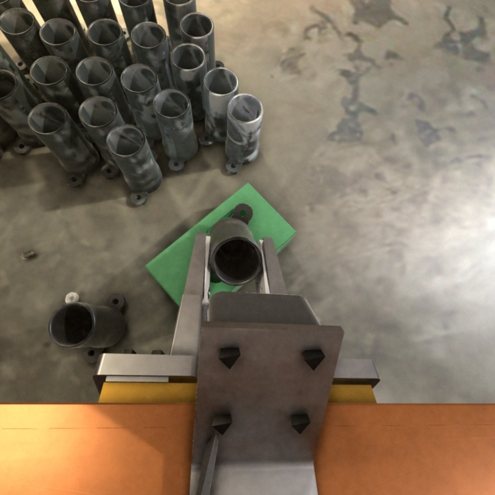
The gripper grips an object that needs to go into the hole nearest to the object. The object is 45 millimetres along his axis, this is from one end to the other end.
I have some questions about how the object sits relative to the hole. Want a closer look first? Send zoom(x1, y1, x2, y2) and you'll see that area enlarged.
zoom(140, 140, 310, 310)
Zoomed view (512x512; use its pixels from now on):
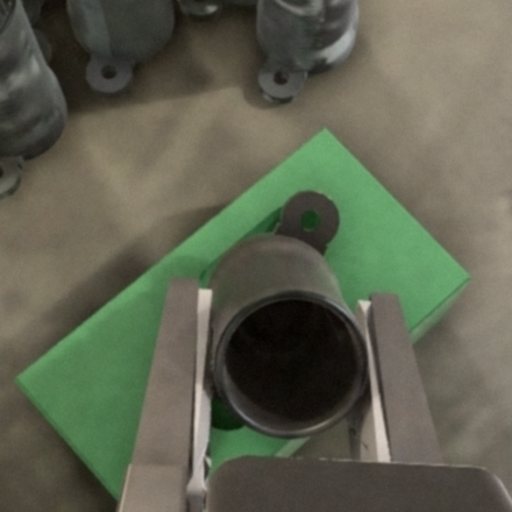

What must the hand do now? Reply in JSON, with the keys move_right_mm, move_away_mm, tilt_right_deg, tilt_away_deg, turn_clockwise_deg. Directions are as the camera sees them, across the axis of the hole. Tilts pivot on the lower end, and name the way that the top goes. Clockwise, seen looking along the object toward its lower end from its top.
{"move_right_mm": -1.6, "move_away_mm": -0.3, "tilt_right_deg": -4, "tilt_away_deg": 29, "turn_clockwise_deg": 0}
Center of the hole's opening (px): (262, 313)
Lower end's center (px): (271, 297)
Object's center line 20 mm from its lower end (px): (279, 323)
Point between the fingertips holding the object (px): (280, 326)
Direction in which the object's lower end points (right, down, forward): [-0.11, -0.24, 0.96]
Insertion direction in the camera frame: [-0.07, 0.26, 0.96]
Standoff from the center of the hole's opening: 9.7 mm
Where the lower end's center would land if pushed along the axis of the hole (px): (270, 312)
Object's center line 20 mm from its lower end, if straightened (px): (274, 261)
